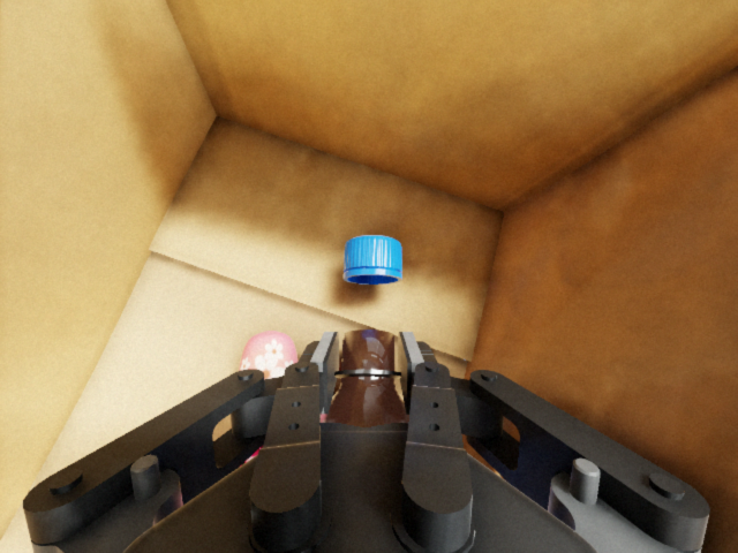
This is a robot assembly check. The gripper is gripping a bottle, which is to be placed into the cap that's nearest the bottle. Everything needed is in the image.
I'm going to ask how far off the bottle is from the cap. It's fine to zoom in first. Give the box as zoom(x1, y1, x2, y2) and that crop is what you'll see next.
zoom(290, 230, 500, 440)
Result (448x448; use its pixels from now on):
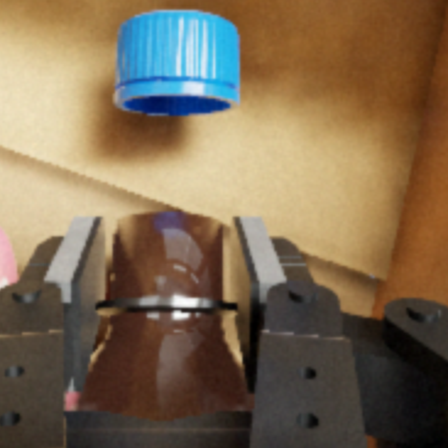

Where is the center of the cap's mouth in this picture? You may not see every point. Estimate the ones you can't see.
(176, 105)

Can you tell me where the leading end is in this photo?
(168, 224)

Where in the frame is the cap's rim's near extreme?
(177, 94)

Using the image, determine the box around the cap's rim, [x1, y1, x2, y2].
[123, 95, 231, 114]

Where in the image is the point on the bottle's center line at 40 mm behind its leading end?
(165, 416)

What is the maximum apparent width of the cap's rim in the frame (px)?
108 px

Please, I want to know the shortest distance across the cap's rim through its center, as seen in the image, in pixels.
20 px

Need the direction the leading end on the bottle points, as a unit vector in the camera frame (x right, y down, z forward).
[0.01, -0.92, 0.40]

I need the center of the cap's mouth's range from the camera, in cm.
15.6 cm

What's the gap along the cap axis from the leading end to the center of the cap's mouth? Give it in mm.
27.8 mm

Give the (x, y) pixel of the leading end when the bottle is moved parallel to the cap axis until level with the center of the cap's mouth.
(169, 106)

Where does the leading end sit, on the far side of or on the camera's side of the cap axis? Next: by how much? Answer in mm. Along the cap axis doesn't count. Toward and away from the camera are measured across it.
Unclear from this view: somewhere between 4.0 mm to the camera's side and 10.0 mm to the far side. I'd look again from closer, or from another side.

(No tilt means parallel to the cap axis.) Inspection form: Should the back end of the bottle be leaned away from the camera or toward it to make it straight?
The back end should be leaned 12° away from the camera.

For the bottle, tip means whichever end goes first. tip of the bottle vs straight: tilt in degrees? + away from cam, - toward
+12°
